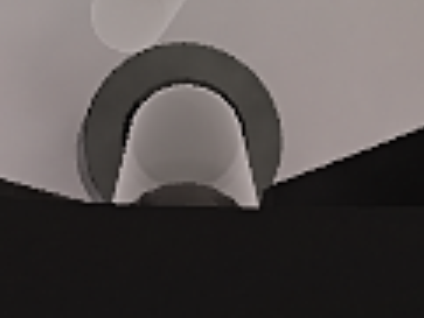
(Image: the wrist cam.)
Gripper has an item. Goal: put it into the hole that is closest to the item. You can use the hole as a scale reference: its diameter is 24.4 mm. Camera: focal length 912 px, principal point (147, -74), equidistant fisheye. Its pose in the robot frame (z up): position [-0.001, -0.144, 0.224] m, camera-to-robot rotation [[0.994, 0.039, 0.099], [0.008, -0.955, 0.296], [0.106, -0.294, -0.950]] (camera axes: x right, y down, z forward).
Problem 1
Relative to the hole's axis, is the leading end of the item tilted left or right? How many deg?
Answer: right, 8 degrees
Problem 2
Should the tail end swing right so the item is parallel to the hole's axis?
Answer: yes
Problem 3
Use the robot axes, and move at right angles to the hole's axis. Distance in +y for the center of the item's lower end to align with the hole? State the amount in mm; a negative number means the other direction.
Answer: -0.4
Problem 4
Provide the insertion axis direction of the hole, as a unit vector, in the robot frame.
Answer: [0.00, 0.00, -1.00]
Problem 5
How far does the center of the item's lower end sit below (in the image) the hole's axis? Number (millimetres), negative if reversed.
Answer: -0.4
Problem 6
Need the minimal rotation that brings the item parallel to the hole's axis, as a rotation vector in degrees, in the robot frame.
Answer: [-19, 8, 0]
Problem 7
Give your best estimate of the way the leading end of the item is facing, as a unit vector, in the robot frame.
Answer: [0.14, 0.33, -0.93]
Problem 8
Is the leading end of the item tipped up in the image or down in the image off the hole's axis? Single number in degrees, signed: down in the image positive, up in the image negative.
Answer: -19
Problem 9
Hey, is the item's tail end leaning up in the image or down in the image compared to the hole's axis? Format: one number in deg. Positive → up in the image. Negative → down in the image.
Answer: -19
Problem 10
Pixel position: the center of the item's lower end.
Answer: (185, 137)
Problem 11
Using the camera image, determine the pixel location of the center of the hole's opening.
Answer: (185, 140)
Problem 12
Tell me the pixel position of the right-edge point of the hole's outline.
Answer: (247, 140)
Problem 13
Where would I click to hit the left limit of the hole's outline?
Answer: (121, 140)
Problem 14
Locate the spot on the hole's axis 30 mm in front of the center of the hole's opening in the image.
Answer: (212, 128)
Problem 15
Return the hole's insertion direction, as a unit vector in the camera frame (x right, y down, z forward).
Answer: [-0.11, 0.29, 0.95]
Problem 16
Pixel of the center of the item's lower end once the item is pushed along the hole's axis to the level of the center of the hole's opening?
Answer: (182, 138)
